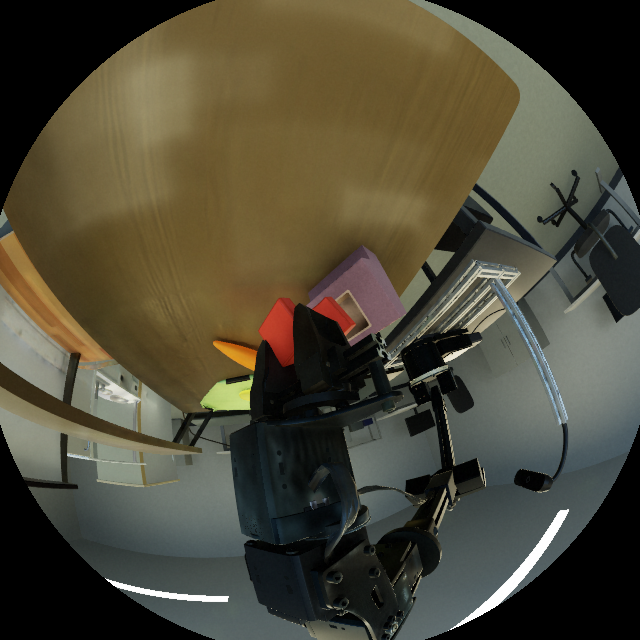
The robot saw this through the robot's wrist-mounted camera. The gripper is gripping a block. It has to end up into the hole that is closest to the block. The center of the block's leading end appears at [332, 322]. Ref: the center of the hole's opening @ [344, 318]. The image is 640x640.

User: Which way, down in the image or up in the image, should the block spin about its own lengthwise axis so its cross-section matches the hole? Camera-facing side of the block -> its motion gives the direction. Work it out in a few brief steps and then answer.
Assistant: Across its leading end, its midline runs from [321, 309] to [344, 337]
Matched to the hole, that would run from [323, 306] to [342, 339]
So it's rolled about 12° up in the image
Final answer: down
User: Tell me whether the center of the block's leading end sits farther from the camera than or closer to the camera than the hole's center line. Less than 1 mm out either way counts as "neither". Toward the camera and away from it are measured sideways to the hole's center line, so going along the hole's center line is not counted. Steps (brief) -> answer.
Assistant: Leading end at [332, 322], hole at [344, 318]
Gap along the axis ≈ 26.8 mm
Pushed straight in, it lands at [348, 317]
Its miss has a component of 3.7 px closer to the camera
Scale that way ≈ 1.0 px/mm
Offset = 3.7 / 1.0 = 3.7 mm
Final answer: closer
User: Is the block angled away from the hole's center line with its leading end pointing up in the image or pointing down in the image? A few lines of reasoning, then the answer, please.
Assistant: Leading end at [332, 322]
50 mm back along its center line: [289, 332]
If it were straight, that would be at [290, 336]
The difference has a component of 4.8 px up in the image
At about 1.65 px/mm, that's 4.8 / 1.65 = 2.9 mm
Its rear end leans asin(2.9 / 50) = 3° that way, so its leading end points down in the image
Final answer: down
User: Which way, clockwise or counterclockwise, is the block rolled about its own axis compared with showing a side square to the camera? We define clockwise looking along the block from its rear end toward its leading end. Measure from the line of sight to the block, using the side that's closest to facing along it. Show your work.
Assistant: Across its leading end, its midline runs from [321, 309] to [344, 337]
Square to the camera, that would run from [328, 304] to [336, 341]
So it's rolled about 33° counterclockwise
Final answer: counterclockwise
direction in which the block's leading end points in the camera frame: [0.57, -0.10, 0.81]
